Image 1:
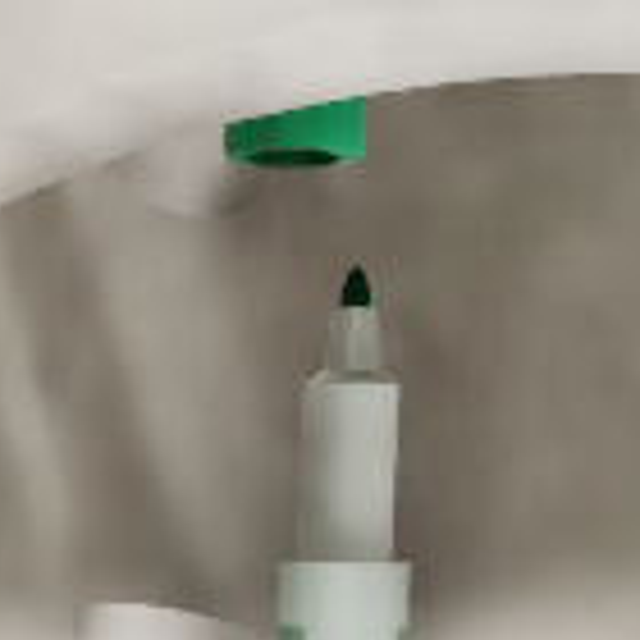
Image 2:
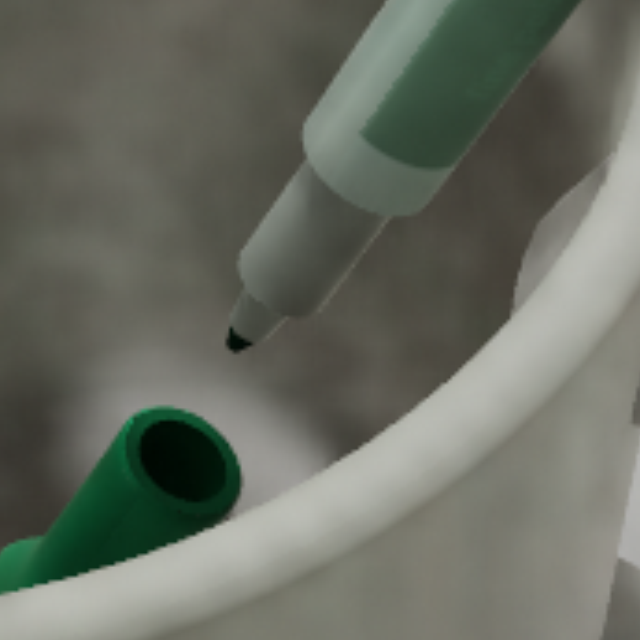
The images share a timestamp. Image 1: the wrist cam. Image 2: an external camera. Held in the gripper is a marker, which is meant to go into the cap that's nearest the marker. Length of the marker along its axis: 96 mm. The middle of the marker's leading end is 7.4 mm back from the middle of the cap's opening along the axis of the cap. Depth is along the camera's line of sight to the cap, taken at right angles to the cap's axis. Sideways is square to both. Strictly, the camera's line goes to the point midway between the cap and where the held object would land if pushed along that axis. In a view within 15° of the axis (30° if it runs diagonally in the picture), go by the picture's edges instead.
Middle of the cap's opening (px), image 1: (292,158)
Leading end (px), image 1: (356,266)
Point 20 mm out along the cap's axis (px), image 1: (277,439)
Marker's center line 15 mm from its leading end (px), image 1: (348,473)
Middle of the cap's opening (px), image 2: (182,460)
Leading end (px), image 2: (231,349)
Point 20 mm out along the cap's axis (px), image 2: (302,300)
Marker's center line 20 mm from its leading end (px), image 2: (357,174)
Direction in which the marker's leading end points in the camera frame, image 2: [-0.37, 0.65, 0.66]
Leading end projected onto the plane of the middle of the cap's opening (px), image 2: (190,405)
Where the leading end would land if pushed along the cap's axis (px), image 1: (363,161)
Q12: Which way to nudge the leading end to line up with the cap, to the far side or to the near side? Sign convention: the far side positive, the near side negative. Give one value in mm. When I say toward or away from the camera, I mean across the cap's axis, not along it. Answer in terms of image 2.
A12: -5.0
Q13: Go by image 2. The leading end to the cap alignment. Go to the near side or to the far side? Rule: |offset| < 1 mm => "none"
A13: Near side
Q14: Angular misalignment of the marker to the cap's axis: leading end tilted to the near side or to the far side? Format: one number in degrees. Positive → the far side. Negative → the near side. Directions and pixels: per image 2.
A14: -1
